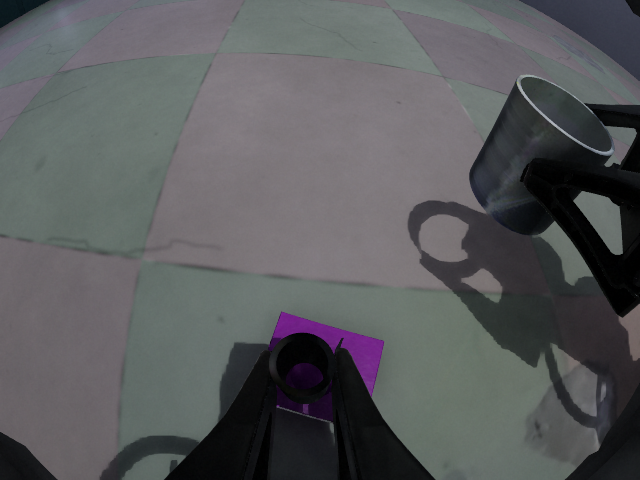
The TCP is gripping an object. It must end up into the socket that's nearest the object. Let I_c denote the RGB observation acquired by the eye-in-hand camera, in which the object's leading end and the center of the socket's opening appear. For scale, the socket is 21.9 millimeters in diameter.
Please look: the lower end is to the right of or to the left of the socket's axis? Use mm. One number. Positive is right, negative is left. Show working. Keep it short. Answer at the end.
Lower end at [304, 380], socket at [315, 372]
Gap along the axis ≈ 17.7 mm
Pushed straight in, it lands at [303, 385]
Its miss has a component of 11.9 px left
Scale that way ≈ 2.34 px/mm
Offset = 11.9 / 2.34 = 5.1 mm
So: -5.1

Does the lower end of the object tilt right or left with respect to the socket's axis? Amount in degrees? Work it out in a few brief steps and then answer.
Lower end at [304, 380]
30 mm back along its center line: [302, 367]
If it were straight, that would be at [307, 368]
The difference has a component of 5.3 px left
At about 3.52 px/mm, that's 5.3 / 3.52 = 1.5 mm
Its top leans asin(1.5 / 30) = 3° that way, so its lower end points right
So: 3° right

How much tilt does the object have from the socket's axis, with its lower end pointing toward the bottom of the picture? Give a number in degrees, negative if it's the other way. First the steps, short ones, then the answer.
Lower end at [304, 380]
30 mm back along its center line: [302, 367]
If it were straight, that would be at [307, 368]
The difference has a component of 1.3 px toward the top of the picture
At about 3.38 px/mm, that's 1.3 / 3.38 = 0.4 mm
Its top leans asin(0.4 / 30) = 1° that way, so its lower end points toward the bottom of the picture
So: +1

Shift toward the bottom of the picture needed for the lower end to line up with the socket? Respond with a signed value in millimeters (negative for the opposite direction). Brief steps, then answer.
Lower end at [304, 380], socket at [315, 372]
Gap along the axis ≈ 17.7 mm
Pushed straight in, it lands at [303, 385]
Its miss has a component of 13.7 px toward the bottom of the picture
Scale that way ≈ 2.25 px/mm
Offset = 13.7 / 2.25 = 6.1 mm
So: -6.1

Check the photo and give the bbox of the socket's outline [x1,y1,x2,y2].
[289, 348, 340, 397]

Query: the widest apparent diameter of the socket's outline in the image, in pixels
51

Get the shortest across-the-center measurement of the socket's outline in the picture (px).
49

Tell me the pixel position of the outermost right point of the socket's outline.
[340, 372]

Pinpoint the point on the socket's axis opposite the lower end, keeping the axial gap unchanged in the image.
[318, 365]
